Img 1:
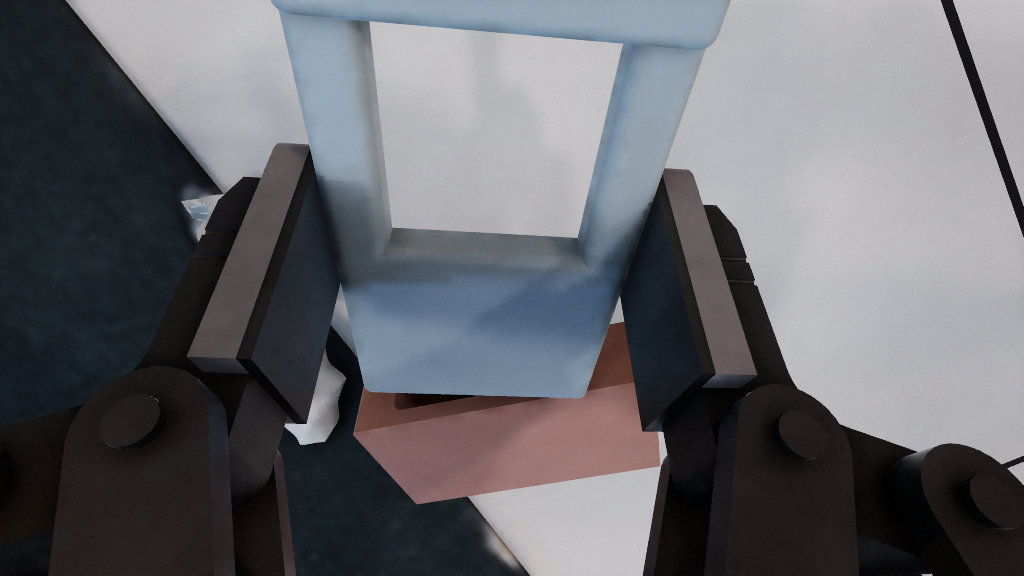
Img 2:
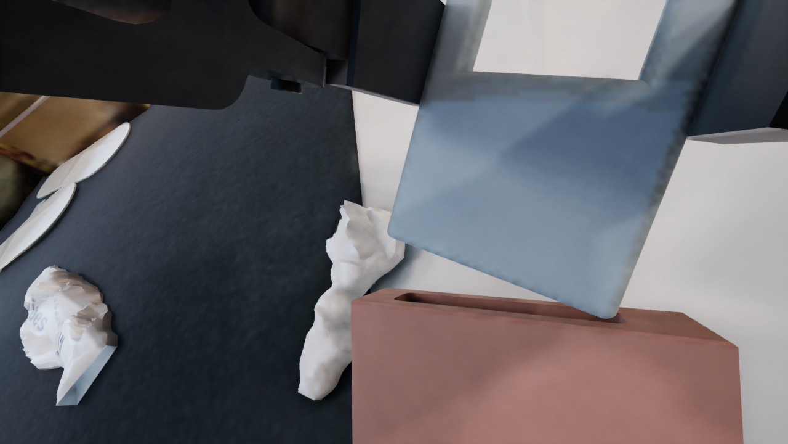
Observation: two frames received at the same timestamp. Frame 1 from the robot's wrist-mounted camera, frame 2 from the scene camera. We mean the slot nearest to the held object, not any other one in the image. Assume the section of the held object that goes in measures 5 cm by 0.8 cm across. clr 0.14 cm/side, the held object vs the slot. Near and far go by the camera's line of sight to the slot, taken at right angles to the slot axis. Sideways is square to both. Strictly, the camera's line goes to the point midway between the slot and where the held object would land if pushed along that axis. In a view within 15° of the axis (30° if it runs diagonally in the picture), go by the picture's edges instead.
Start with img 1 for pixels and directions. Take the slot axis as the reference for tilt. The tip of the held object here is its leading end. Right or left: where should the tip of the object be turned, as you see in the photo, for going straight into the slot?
right
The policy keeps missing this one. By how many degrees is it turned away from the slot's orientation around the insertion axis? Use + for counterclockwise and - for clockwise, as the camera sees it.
-2°
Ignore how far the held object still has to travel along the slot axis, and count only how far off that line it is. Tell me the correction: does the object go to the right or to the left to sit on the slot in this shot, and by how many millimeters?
To the right, 4 millimeters
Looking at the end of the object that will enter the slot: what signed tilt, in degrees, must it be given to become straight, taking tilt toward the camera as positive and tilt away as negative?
9°
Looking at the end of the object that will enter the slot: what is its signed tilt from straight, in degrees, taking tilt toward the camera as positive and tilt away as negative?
-9°
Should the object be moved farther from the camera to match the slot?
Yes
